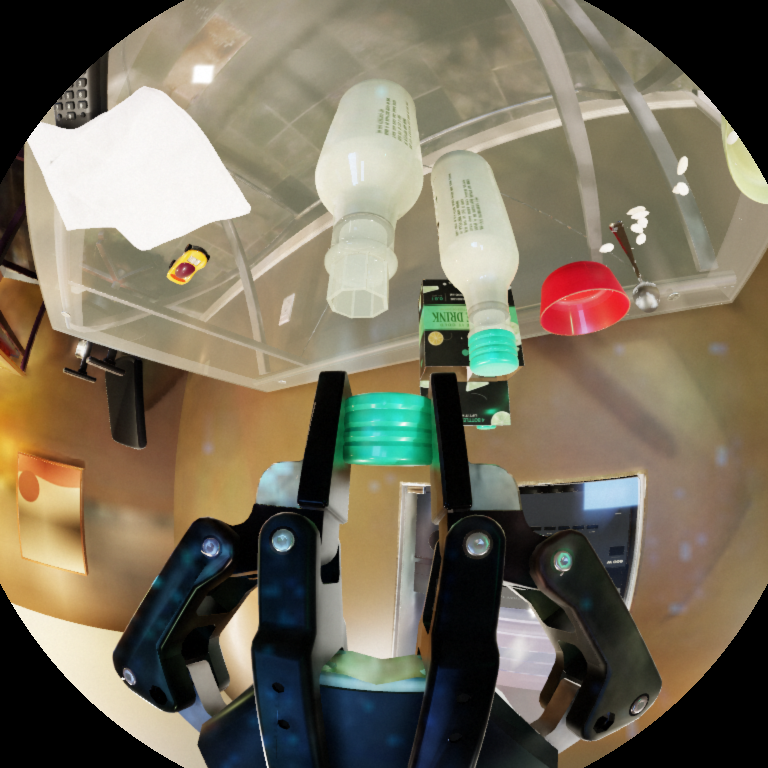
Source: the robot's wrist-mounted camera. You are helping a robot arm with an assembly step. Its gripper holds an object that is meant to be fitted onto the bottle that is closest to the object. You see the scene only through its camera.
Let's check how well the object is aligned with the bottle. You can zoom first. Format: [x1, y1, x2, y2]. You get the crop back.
[270, 260, 540, 530]
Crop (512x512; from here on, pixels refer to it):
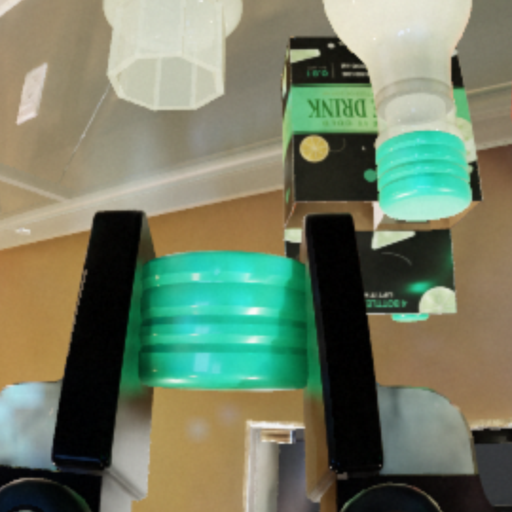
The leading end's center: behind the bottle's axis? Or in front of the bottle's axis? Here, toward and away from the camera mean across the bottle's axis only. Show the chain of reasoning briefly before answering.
Leading end at (226, 269), bottle at (166, 83)
Gap along the axis ≈ 31.7 mm
Pushed straight on, it lands at (229, 82)
Its miss has a component of 3.8 px toward the viewer
Scale that way ≈ 3.01 px/mm
Offset = 3.8 / 3.01 = 1.3 mm
Answer: In front
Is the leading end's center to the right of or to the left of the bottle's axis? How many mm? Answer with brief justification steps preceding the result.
Leading end at (226, 269), bottle at (166, 83)
Gap along the axis ≈ 31.7 mm
Pushed straight on, it lands at (229, 82)
Its miss has a component of 63.2 px to the right
Scale that way ≈ 5.95 px/mm
Offset = 63.2 / 5.95 = 10.6 mm
Answer: Right, 10.6 mm
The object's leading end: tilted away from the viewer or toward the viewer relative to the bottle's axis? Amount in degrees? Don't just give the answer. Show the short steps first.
If it were straight, the object would be seen about 78° from end-on
It's seen about 78° from end-on
Its rear end leans 78 - 78 = 0°
Answer: 0°
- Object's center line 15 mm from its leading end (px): (224, 370)
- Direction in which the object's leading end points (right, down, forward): [0.02, -0.96, 0.26]
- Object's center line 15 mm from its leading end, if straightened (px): (224, 370)
